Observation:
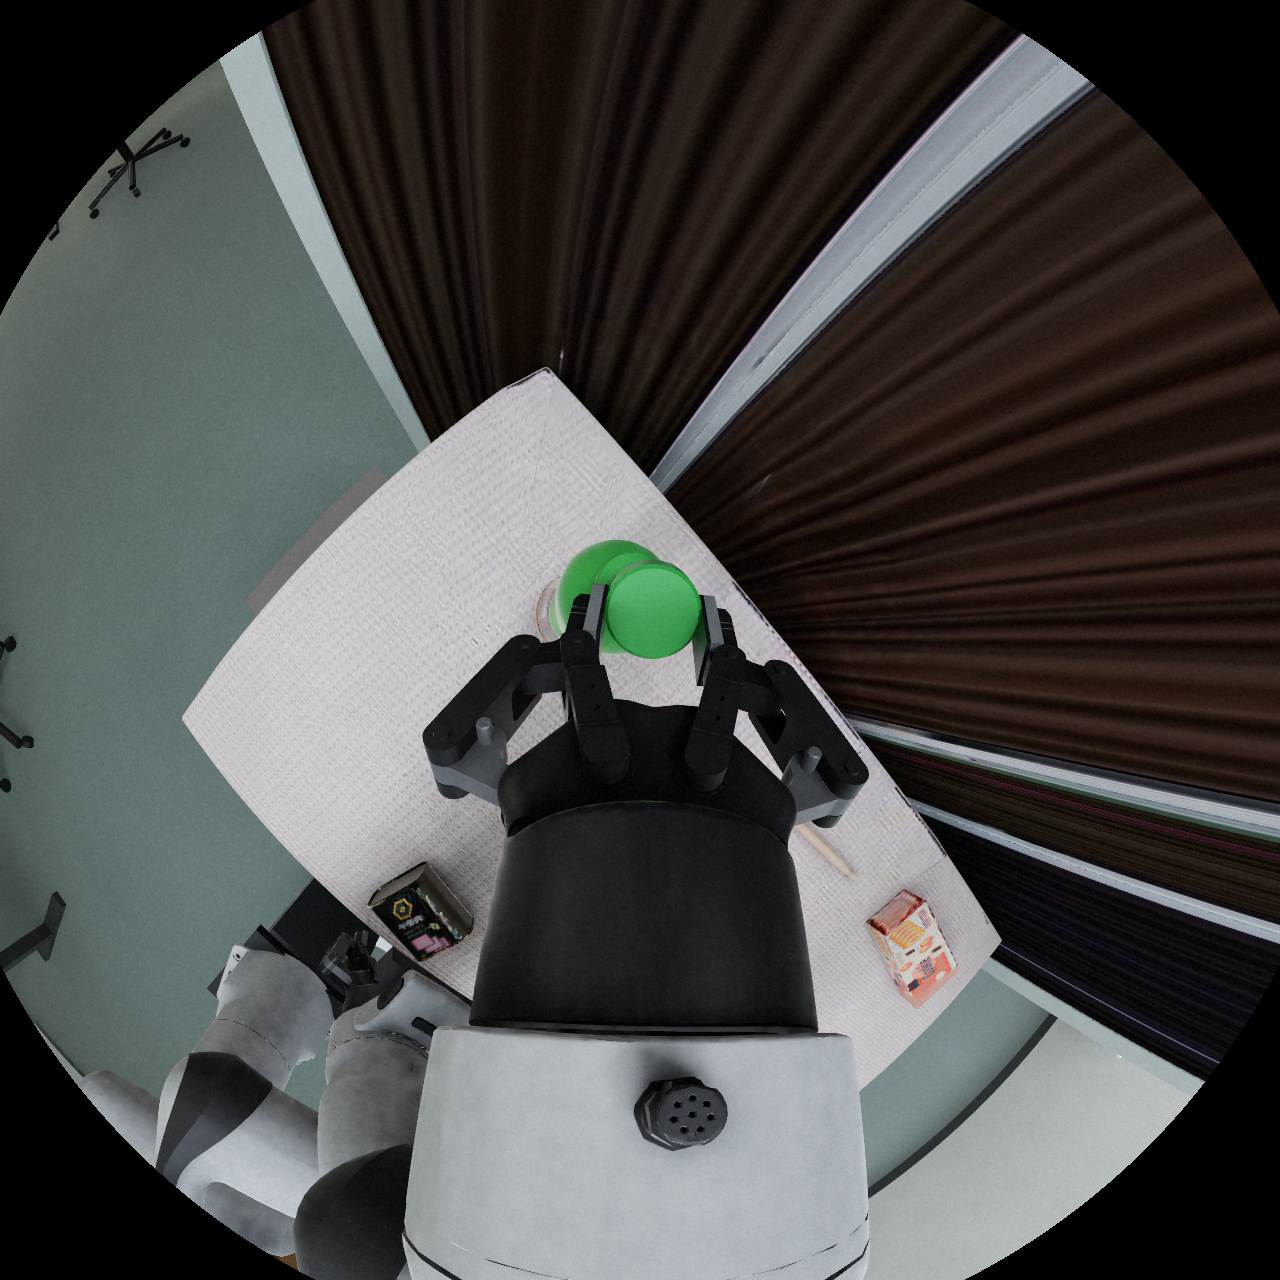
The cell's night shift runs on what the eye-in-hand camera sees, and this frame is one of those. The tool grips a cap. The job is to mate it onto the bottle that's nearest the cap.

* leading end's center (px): (651, 604)
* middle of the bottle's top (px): (633, 587)
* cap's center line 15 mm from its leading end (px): (653, 612)
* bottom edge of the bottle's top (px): (633, 624)
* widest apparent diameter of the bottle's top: 72 px
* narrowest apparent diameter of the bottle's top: 69 px
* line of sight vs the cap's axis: 12°
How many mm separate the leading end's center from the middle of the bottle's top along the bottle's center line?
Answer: Can't tell exactly when looking along the axis: roughly 0 to 19 mm. A look from the side would help.
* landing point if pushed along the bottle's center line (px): (646, 605)
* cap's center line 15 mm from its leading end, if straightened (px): (660, 602)
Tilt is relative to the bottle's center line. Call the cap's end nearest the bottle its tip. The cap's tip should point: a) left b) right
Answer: a
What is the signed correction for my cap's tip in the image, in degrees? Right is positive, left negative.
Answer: -11°
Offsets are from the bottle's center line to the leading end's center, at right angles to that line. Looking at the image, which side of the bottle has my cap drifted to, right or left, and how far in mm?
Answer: Right, 6.2 mm
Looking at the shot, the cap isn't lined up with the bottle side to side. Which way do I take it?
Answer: Left
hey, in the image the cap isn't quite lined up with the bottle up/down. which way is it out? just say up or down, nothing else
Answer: down
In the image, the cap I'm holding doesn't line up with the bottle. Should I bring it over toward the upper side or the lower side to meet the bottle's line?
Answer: upper
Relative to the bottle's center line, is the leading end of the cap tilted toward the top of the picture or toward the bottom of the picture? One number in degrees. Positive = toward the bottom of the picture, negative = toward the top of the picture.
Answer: -16
